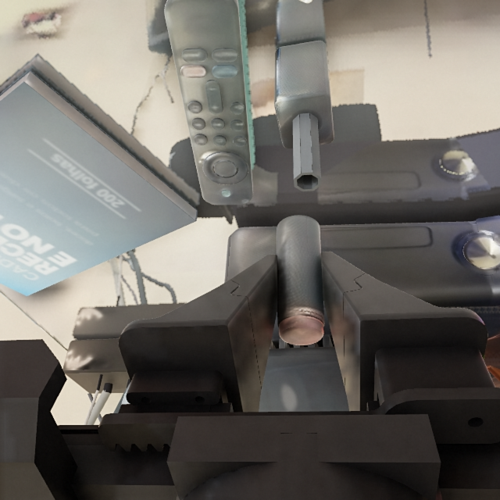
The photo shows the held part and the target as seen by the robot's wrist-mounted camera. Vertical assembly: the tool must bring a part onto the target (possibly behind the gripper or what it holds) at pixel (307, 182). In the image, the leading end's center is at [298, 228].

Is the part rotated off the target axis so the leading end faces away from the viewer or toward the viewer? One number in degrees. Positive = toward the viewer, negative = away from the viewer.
-0.8
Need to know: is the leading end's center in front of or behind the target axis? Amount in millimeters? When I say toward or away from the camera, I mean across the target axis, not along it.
6.9 mm in front
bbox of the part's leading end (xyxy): [276, 215, 319, 241]
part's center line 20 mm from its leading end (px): [299, 270]
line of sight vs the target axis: 46.9 degrees
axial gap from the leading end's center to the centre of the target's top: 31.6 mm
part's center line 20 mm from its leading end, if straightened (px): [299, 271]
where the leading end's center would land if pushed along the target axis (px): [297, 171]
